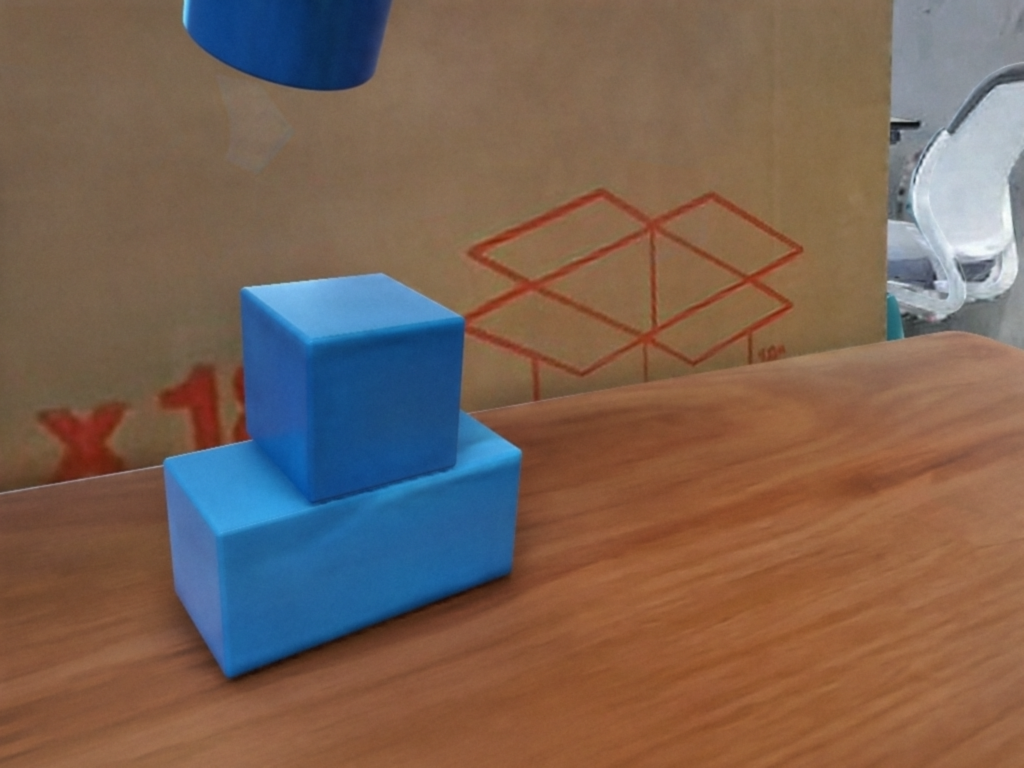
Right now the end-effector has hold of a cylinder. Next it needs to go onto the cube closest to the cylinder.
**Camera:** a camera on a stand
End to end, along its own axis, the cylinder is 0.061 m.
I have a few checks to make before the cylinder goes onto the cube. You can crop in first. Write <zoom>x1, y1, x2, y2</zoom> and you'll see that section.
<zoom>40, 0, 590, 550</zoom>
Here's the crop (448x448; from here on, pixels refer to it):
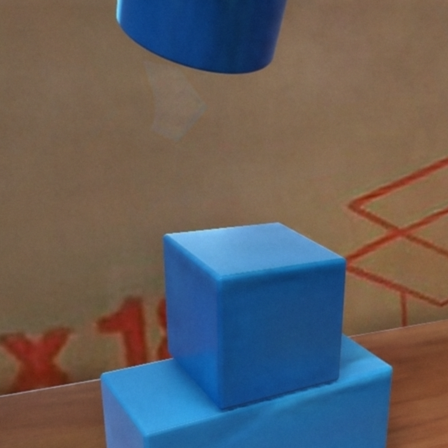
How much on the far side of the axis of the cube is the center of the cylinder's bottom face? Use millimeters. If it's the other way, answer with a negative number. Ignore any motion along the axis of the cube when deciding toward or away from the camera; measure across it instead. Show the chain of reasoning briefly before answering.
Leading end at [197, 36], cube at [253, 245]
Gap along the axis ≈ 40.6 mm
Pushed straight on, it lands at [201, 236]
Its miss has a component of 8.2 px to the far side
Scale that way ≈ 1.39 px/mm
Offset = 8.2 / 1.39 = 5.9 mm
Final answer: 5.9
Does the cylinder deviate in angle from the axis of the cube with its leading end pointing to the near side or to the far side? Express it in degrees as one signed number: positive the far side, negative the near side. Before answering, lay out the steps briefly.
If it were straight, the cylinder would be seen about 88° from end-on
It's seen about 67° from end-on
Its upper end leans 88 - 67 = 21° to the near side, so its leading end points to the far side
Final answer: 21
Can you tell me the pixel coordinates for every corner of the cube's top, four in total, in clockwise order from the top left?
[160, 233], [280, 221], [349, 258], [217, 277]
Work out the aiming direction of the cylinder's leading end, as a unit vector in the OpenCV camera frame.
[-0.33, 0.71, 0.62]
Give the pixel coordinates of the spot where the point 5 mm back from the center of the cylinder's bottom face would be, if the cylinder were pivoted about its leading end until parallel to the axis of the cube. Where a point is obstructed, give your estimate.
[196, 8]
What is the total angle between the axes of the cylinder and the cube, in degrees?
24
